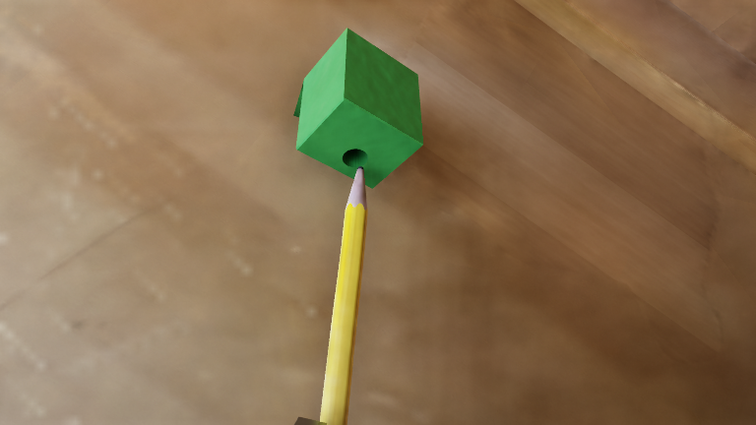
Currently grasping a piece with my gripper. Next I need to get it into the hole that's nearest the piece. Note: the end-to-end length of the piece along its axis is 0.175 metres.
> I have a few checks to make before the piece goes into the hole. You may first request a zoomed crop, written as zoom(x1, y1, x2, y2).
zoom(300, 120, 420, 240)
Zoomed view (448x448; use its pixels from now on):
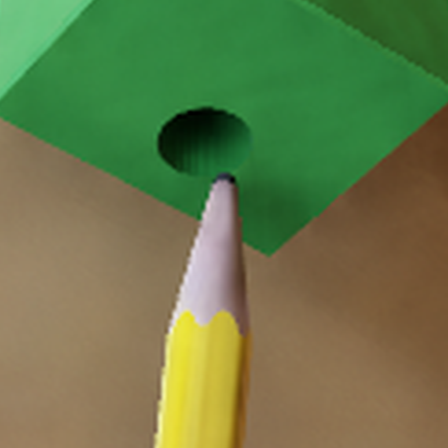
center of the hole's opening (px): (205, 143)
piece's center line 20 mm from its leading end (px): (203, 374)
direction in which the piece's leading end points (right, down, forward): [0.08, -0.86, 0.50]
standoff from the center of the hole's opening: 1.7 mm
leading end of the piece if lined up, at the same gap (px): (204, 157)
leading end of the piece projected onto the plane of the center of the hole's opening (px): (226, 159)
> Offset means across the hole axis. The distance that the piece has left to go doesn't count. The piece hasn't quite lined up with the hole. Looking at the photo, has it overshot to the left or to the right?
It has overshot to the right.
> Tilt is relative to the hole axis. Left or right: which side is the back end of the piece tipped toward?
Left
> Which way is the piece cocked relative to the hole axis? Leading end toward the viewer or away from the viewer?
toward
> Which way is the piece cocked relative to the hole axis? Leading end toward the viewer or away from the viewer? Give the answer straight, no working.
toward
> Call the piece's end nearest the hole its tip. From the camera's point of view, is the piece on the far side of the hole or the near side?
The far side
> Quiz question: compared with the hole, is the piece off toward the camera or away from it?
Away from it
